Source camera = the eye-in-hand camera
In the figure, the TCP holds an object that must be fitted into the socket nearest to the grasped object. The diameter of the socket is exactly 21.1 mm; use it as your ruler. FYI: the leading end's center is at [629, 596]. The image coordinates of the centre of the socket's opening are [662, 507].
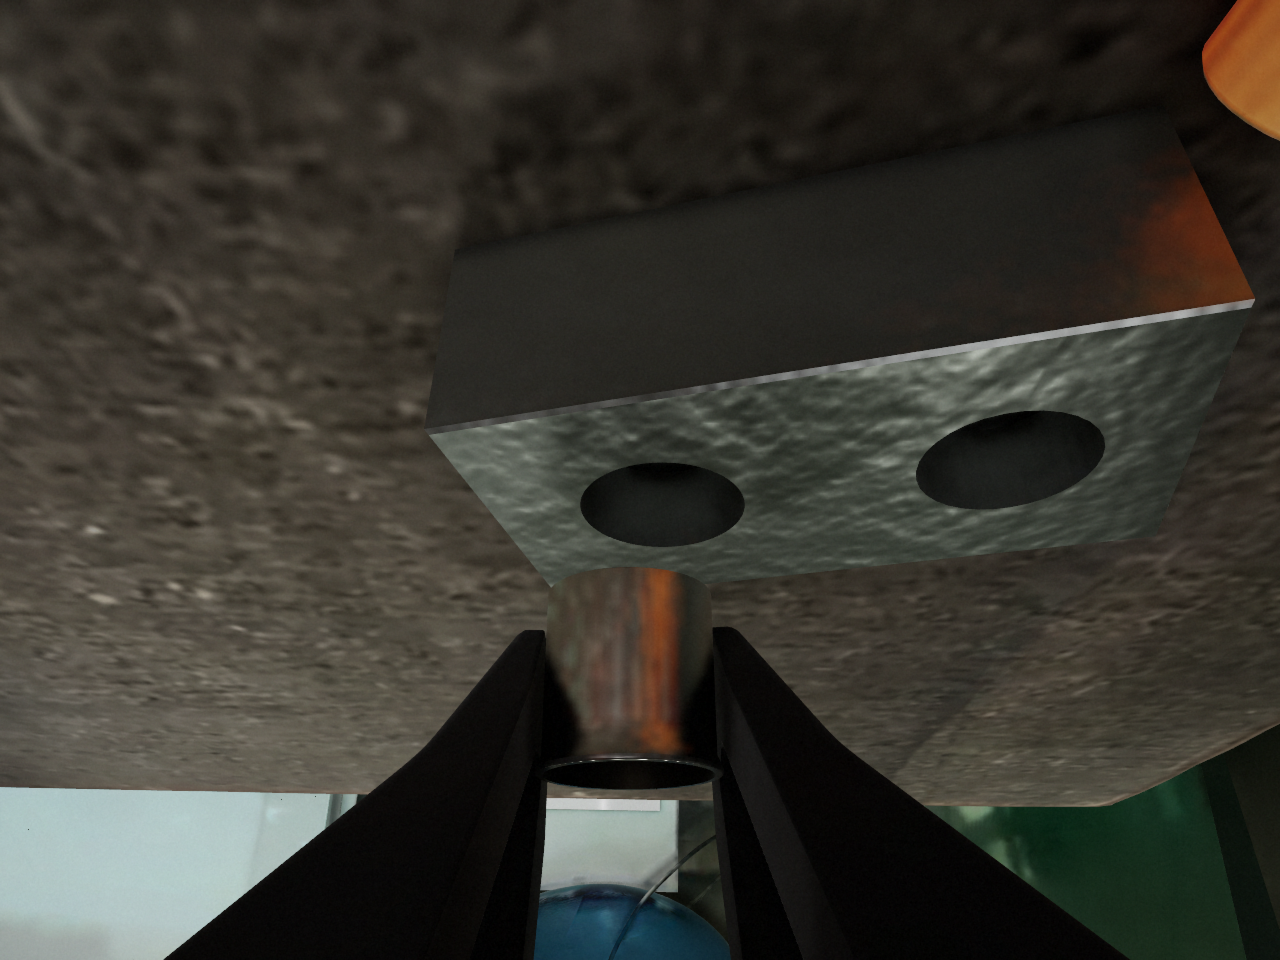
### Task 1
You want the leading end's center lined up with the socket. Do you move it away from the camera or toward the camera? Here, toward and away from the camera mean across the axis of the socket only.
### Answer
away
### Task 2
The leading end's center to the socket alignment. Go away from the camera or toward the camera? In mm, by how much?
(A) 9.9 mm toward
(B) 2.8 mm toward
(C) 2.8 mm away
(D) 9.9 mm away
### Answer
C
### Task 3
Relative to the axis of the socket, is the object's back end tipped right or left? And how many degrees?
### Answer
right, 1°
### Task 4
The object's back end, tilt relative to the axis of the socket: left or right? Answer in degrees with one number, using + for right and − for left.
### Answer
1
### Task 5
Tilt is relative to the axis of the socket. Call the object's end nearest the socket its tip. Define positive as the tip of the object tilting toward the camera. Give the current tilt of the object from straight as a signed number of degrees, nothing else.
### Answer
6
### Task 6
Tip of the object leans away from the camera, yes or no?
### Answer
No
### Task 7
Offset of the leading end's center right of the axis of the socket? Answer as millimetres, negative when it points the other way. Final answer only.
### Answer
-3.9
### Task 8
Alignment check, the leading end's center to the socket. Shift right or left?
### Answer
right
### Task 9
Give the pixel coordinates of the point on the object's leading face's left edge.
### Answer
[548, 596]
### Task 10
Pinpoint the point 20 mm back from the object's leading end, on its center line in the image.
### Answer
[629, 772]
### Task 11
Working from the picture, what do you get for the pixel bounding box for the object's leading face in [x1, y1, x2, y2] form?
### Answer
[548, 566, 710, 621]
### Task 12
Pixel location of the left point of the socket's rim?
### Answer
[580, 507]
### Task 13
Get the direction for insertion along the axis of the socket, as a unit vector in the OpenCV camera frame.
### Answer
[0.01, -0.84, 0.54]
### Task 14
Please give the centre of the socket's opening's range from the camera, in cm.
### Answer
11.7 cm
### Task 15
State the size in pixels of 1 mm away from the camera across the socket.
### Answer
4.0
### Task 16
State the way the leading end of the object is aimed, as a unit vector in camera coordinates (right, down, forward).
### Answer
[0.00, -0.89, 0.45]
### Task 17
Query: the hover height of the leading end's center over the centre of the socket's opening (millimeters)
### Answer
13.8 mm
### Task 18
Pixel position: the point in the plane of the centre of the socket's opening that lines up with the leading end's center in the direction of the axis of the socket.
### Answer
[631, 496]
